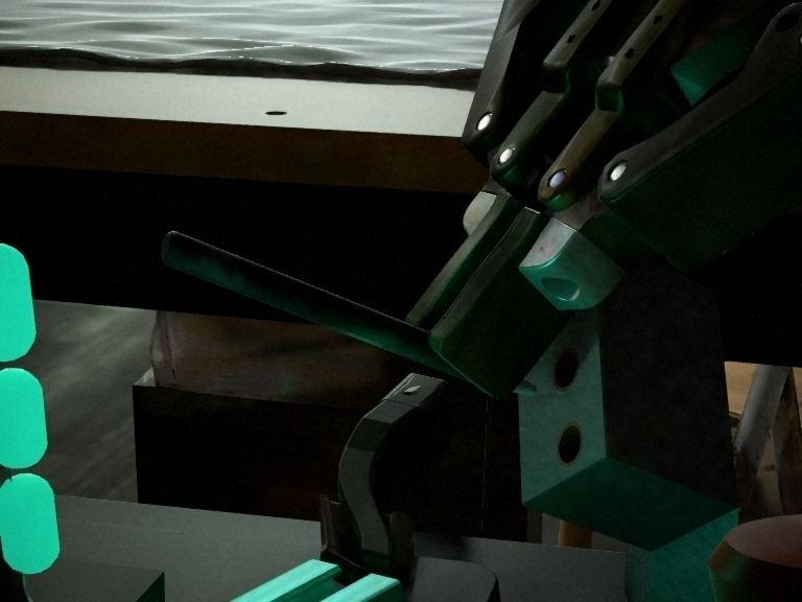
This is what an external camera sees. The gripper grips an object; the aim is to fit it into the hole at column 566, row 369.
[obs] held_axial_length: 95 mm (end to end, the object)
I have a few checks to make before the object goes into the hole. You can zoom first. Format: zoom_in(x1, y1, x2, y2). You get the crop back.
zoom_in(460, 310, 640, 490)
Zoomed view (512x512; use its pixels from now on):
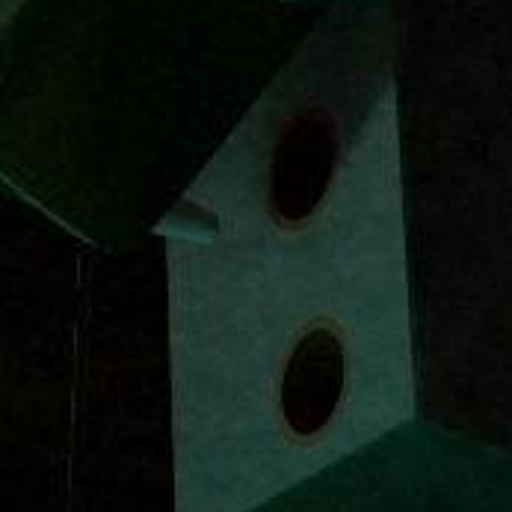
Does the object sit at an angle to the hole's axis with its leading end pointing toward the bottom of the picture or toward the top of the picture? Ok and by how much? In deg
up, 1°
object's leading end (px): (212, 227)
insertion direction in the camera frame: [0.80, 0.33, 0.50]
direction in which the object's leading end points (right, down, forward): [0.81, 0.32, 0.49]
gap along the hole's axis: 6 mm
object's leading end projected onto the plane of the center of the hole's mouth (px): (271, 251)
